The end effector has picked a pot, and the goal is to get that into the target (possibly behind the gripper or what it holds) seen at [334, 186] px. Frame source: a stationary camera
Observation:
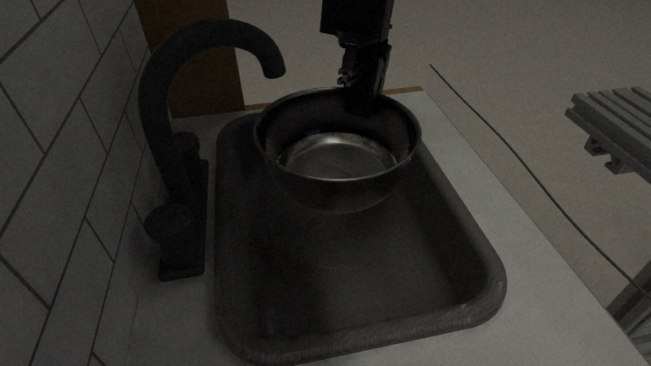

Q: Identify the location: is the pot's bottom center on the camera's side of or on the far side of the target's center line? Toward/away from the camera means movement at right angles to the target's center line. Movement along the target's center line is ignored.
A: Far side
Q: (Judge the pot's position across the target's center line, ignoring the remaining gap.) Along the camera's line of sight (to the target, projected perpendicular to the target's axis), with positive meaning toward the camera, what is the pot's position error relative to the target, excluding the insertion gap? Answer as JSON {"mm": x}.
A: {"mm": -12.5}
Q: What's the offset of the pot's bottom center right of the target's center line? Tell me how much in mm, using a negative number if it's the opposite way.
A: 1.7
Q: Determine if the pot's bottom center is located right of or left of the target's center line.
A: Right
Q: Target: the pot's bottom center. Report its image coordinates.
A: (336, 175)
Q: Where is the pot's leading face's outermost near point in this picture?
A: (336, 214)
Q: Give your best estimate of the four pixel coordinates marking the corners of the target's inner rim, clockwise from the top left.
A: (226, 120), (388, 101), (512, 296), (228, 352)
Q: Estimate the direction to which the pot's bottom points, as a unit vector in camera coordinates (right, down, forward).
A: [0.02, 0.75, 0.67]
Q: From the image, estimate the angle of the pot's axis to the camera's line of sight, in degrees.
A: 49 degrees
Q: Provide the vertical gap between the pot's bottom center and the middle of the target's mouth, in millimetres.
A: 0.3 mm
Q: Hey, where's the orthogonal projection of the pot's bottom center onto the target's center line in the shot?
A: (334, 186)
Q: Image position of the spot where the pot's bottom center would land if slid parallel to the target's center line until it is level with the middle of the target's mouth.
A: (336, 175)
